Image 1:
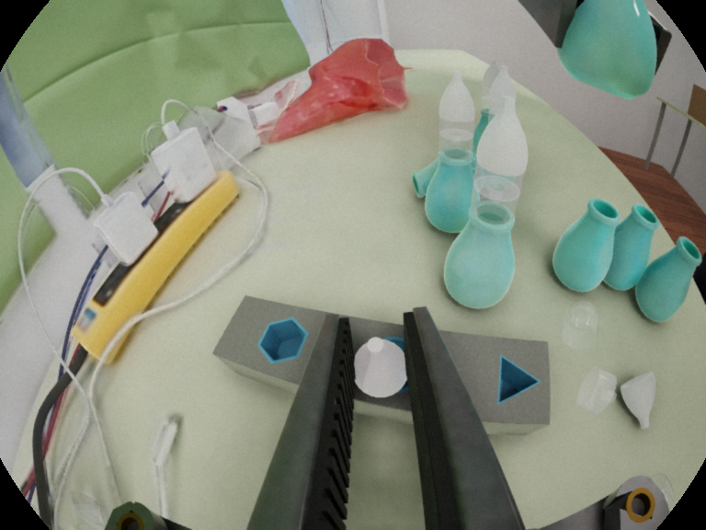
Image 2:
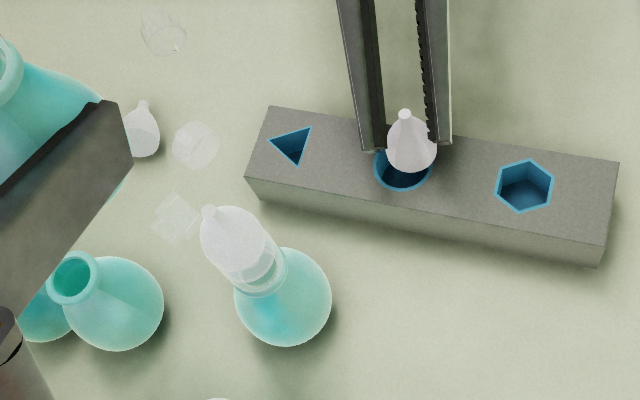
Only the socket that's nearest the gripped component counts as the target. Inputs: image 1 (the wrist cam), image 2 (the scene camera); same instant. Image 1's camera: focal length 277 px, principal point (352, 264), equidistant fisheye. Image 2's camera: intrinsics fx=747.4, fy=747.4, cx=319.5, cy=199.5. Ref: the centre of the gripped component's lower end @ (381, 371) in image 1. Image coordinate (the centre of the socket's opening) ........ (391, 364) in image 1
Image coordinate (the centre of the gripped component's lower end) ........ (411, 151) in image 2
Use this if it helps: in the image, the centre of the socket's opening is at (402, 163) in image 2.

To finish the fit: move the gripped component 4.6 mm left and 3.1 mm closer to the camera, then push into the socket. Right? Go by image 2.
Not yet. Swing the gripped component's upper end 4 degrees closer to the camera, pivoting on its leading end. Then make that move, and guide it straight in.
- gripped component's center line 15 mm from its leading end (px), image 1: (378, 357)
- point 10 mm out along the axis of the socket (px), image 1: (391, 353)
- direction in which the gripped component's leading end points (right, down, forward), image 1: [0.15, 0.63, 0.76]
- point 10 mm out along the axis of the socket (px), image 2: (399, 152)
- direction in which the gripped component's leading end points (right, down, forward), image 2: [0.21, 0.46, 0.86]
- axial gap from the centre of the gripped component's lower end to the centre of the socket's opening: 2.8 mm
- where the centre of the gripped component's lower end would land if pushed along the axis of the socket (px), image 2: (412, 154)
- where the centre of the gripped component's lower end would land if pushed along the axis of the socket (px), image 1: (381, 374)
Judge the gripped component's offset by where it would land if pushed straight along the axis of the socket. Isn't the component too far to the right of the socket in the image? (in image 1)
No
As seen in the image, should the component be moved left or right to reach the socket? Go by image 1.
Right
